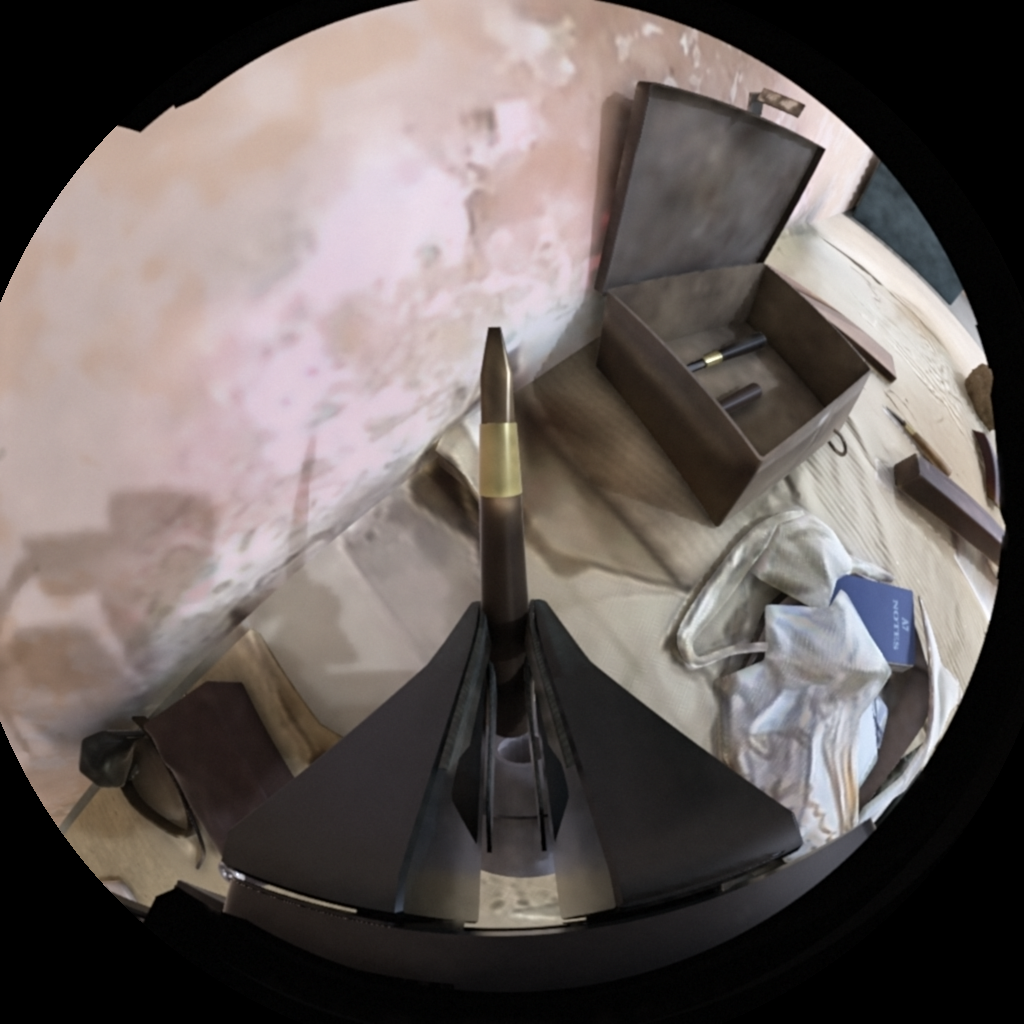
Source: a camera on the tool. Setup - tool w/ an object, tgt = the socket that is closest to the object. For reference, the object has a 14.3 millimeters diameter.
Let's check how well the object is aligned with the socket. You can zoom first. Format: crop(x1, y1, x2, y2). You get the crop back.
crop(380, 540, 630, 790)
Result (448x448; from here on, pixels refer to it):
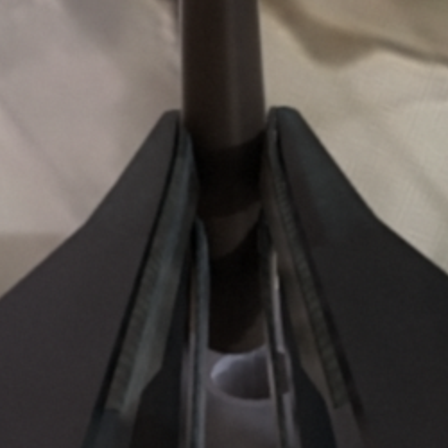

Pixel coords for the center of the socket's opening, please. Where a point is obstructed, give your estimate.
[256, 373]

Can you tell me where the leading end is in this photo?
[234, 329]

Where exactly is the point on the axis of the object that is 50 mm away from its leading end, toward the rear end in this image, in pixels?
[221, 68]

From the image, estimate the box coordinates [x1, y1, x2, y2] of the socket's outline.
[211, 348, 301, 400]

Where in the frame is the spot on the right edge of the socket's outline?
[301, 370]

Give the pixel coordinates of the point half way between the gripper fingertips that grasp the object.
[225, 145]

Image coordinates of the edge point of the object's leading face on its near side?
[235, 360]

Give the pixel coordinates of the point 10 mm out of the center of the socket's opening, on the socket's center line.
[255, 328]

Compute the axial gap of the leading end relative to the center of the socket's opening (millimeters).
8 mm

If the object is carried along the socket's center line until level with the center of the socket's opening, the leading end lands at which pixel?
[236, 366]

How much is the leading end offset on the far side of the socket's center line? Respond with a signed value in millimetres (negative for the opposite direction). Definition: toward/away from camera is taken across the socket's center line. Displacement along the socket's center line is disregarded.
2

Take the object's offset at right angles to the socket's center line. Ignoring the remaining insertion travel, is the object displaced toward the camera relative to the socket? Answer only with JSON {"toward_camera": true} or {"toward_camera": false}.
{"toward_camera": false}

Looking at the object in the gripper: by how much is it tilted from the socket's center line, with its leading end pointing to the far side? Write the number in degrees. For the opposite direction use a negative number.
12

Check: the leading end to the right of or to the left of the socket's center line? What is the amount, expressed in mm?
Left, 3 mm

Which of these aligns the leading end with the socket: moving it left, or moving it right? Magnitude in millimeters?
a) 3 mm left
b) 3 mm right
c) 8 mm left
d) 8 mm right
b
